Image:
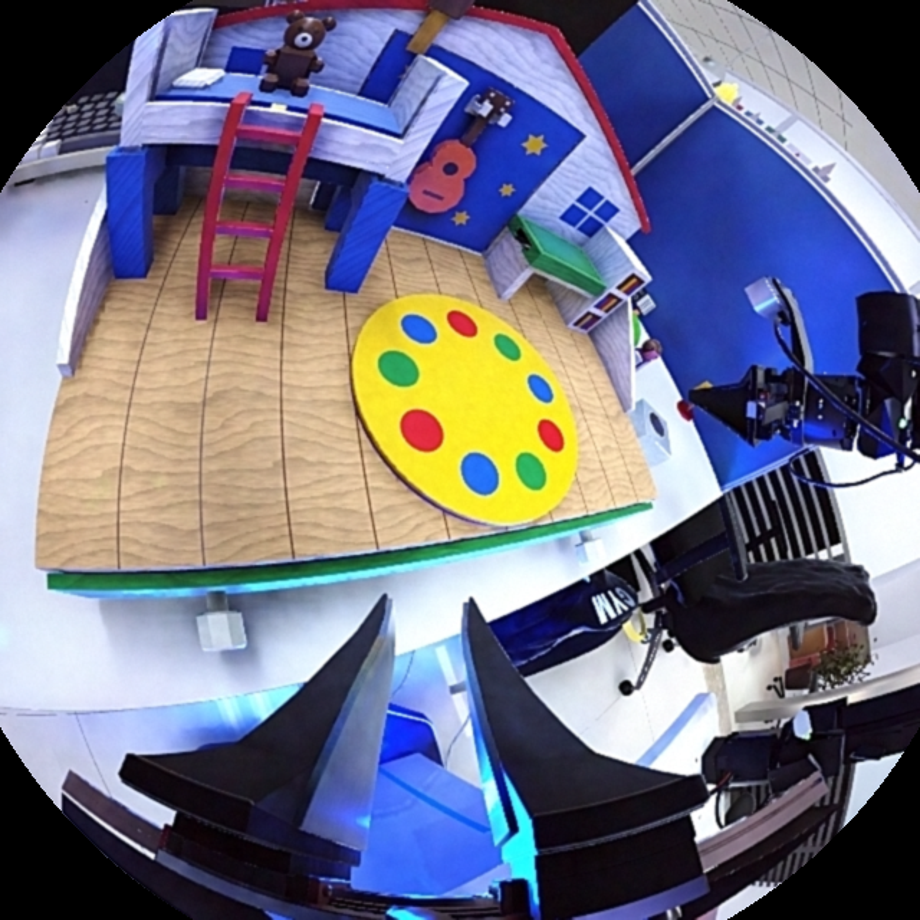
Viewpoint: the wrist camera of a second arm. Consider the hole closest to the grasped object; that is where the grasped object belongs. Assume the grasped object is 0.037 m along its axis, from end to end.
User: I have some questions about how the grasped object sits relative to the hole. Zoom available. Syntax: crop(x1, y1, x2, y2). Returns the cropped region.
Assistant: crop(610, 350, 760, 500)
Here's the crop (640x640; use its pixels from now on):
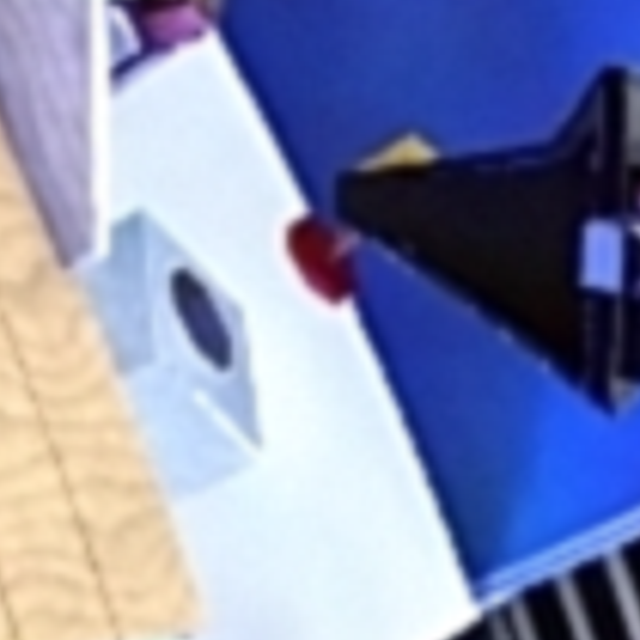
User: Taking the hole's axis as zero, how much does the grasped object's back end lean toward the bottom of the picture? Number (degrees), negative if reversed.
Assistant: -7
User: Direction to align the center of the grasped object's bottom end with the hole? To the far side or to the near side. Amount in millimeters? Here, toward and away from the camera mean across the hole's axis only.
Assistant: Can't tell exactly from this view: probably between 12.0 mm to the near side and 6.0 mm to the far side. I'd look again from closer, or from another side.
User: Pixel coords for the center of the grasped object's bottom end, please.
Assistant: [316, 264]
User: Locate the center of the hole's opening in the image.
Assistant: [202, 319]
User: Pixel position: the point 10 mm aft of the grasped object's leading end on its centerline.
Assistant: [346, 240]
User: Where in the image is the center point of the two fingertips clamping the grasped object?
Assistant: [356, 197]
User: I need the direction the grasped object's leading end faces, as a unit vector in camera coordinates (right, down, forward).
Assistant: [-0.33, 0.45, 0.83]
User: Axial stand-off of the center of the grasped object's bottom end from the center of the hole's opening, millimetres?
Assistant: 33.3 mm
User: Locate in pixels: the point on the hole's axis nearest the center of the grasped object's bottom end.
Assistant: [315, 254]
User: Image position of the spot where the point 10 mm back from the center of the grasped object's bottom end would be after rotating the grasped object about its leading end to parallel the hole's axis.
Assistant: [351, 244]
